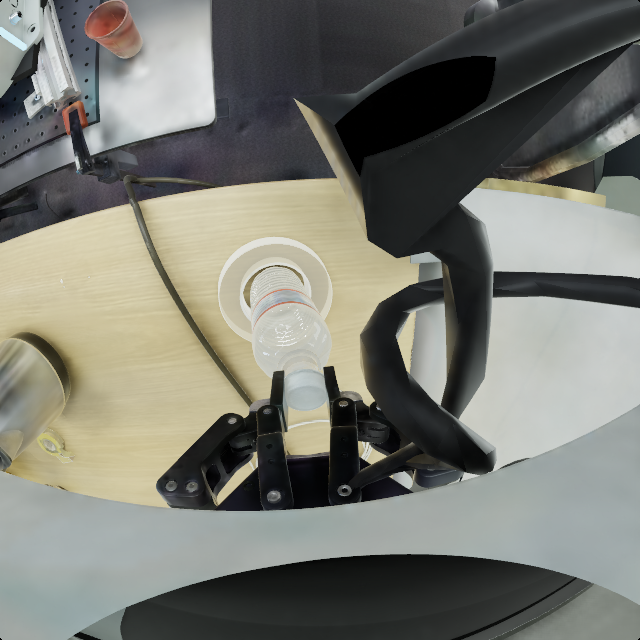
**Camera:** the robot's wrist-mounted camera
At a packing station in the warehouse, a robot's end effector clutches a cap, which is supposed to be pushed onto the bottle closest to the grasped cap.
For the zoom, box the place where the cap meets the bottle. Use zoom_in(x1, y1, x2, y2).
zoom_in(250, 330, 350, 430)
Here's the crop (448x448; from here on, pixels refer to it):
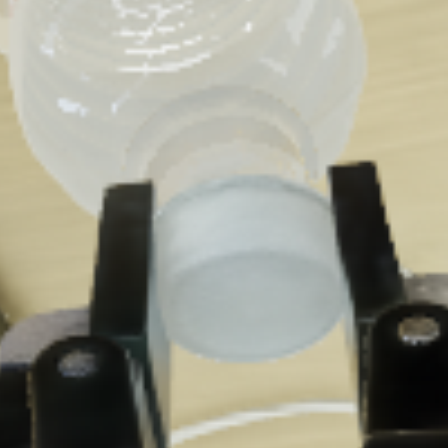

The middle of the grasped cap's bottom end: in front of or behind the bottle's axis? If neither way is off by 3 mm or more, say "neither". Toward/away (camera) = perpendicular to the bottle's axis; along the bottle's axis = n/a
neither

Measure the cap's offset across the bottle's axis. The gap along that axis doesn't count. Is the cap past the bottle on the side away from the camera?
No

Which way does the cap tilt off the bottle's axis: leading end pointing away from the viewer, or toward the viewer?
Toward

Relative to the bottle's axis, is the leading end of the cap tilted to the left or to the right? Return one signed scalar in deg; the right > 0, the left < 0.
9

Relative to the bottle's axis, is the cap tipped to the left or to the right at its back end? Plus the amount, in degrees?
Left, 9 degrees

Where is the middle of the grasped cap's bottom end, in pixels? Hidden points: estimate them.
[245, 242]

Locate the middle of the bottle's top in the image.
[233, 214]

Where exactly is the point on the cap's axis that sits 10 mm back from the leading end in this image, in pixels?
[250, 298]

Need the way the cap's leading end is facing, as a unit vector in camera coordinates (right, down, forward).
[-0.10, -0.62, 0.78]

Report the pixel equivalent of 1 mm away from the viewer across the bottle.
5.5

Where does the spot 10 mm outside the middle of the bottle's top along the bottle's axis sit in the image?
[245, 253]

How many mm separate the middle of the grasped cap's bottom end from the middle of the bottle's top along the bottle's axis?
11 mm

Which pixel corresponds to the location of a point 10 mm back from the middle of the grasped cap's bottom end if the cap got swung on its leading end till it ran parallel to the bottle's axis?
[258, 284]

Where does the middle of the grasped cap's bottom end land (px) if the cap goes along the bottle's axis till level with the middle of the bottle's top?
[232, 202]
